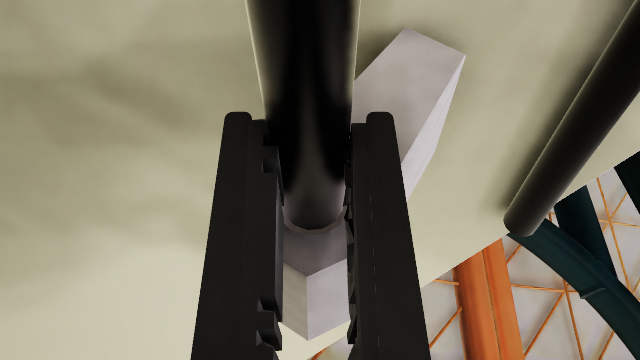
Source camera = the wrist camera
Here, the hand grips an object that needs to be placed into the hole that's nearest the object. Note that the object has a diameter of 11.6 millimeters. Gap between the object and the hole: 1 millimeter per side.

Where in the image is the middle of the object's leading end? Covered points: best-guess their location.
[312, 199]
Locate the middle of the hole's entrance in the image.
[312, 201]
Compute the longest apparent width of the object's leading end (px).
64
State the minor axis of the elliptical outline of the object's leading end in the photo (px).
58
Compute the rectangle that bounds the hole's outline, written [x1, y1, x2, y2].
[275, 170, 349, 235]
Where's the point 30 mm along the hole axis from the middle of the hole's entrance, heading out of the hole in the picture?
[312, 95]
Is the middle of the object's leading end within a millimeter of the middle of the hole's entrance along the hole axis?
yes
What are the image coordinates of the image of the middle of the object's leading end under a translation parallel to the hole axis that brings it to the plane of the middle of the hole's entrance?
[312, 202]
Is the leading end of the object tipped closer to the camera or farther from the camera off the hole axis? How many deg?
6° farther
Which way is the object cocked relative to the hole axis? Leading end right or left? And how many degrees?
1° right
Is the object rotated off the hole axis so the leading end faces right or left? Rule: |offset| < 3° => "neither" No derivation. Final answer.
neither
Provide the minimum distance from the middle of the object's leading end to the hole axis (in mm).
0
